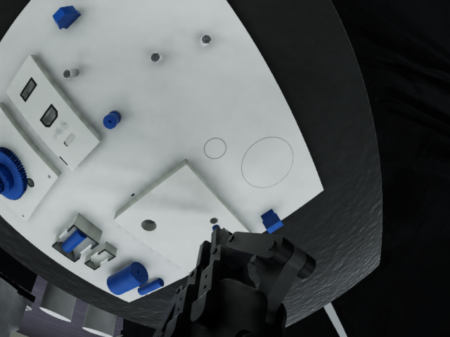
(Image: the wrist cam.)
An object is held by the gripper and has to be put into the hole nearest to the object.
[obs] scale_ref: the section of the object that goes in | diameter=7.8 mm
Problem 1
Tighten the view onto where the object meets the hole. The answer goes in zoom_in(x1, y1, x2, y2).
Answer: zoom_in(160, 180, 260, 280)
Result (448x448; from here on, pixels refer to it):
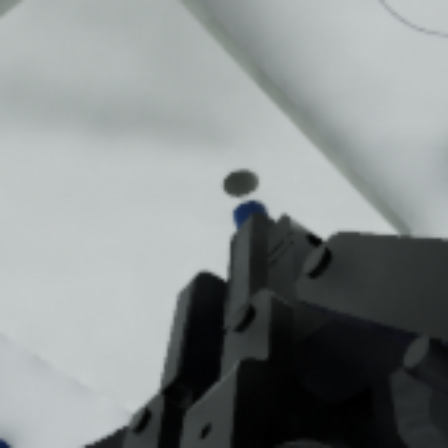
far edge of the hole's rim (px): (244, 196)
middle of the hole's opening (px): (241, 184)

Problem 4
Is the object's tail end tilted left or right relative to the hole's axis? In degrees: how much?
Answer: Unclear from this view: somewhere between 16° left and 19° right. A closer look or another angle would help.
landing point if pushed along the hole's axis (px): (233, 155)
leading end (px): (249, 211)
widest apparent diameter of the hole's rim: 36 px
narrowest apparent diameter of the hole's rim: 25 px

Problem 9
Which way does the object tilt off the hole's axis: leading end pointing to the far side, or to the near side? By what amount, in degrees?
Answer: Can't tell exactly from this view: somewhere between 6° to the near side and 29° to the far side. I'd look again from closer, or from another side.
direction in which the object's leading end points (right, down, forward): [-0.23, -0.47, 0.85]

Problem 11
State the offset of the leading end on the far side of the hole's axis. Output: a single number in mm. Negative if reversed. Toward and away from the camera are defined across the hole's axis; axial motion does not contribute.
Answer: -10.0
